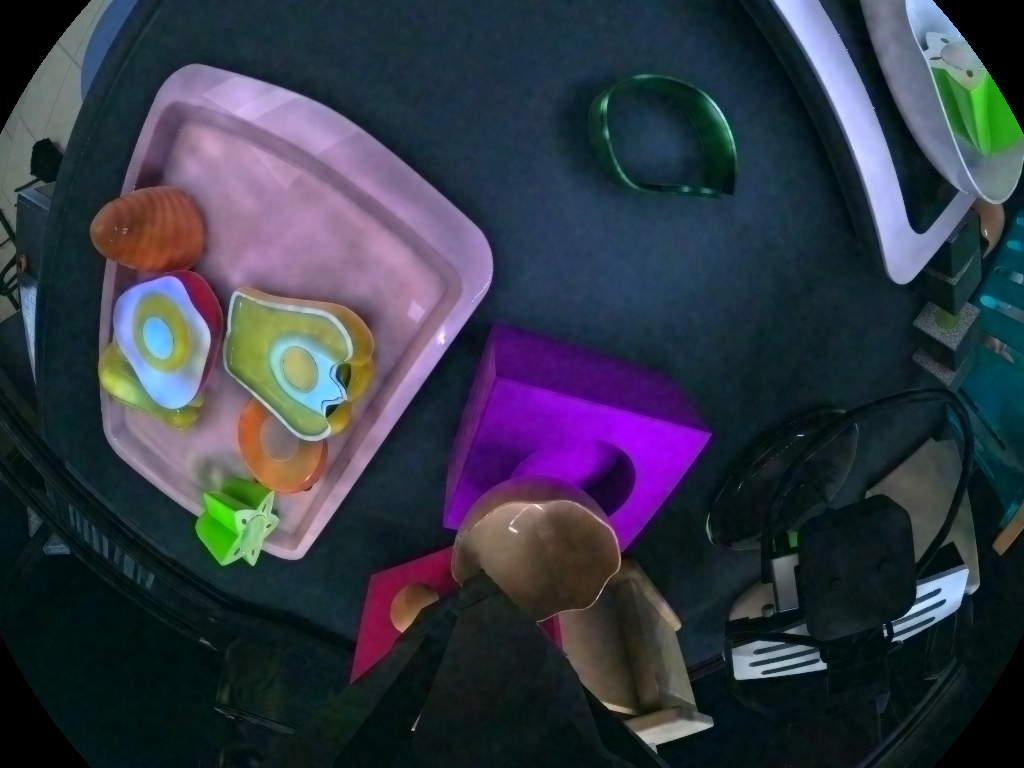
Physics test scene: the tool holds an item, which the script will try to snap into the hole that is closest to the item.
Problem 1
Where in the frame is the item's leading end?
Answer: [530, 507]

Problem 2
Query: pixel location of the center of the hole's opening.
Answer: [572, 490]

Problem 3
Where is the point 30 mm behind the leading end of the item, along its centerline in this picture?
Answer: [537, 570]

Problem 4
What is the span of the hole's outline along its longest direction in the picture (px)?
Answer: 132 px

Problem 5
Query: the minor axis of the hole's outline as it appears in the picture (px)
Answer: 88 px

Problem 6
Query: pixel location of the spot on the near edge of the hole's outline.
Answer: [565, 440]

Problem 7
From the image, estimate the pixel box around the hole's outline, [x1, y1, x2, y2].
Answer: [505, 439, 635, 530]

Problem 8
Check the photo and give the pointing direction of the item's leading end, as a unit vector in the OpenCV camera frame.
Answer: [-0.01, -0.29, 0.96]

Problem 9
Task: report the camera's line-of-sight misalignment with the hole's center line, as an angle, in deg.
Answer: 48°

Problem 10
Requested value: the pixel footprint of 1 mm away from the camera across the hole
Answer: 2.0

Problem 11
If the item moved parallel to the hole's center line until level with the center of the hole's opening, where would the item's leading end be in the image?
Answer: [529, 495]

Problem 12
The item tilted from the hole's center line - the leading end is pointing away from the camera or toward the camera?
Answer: away
